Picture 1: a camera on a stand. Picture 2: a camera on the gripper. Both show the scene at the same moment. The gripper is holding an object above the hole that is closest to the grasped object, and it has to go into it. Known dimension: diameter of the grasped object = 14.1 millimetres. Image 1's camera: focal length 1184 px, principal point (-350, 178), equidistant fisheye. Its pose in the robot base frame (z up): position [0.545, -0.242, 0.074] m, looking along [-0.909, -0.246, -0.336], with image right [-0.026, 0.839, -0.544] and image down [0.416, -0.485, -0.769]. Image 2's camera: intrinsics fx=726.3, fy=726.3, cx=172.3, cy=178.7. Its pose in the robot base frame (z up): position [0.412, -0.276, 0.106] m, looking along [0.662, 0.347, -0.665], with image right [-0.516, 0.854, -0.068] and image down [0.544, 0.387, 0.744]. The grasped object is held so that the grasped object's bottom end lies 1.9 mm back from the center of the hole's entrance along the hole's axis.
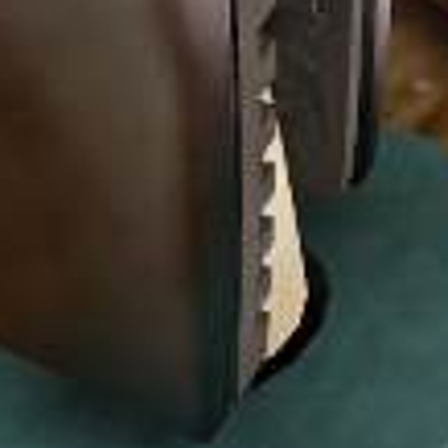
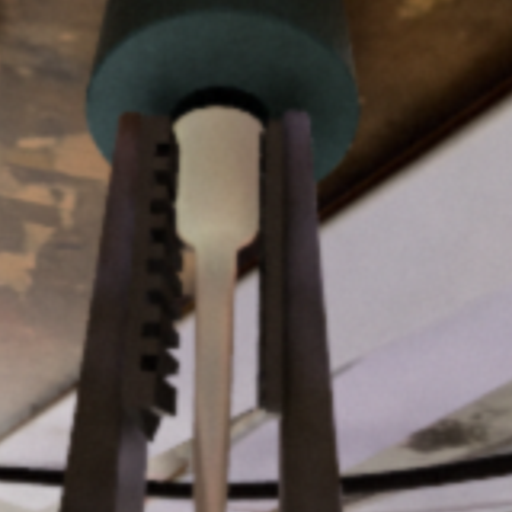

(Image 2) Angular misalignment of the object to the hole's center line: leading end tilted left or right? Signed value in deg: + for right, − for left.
-1
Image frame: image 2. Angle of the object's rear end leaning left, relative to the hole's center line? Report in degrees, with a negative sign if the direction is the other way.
-1
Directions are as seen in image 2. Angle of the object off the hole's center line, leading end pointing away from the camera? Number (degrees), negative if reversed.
-14
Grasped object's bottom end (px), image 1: (204, 298)
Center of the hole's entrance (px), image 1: (217, 315)
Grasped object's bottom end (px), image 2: (218, 132)
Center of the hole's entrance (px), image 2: (220, 125)
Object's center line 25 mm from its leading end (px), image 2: (214, 280)
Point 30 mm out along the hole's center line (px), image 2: (214, 280)
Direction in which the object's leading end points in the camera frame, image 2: [0.05, -0.88, 0.47]
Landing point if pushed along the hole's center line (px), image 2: (218, 123)
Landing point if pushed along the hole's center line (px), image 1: (212, 318)
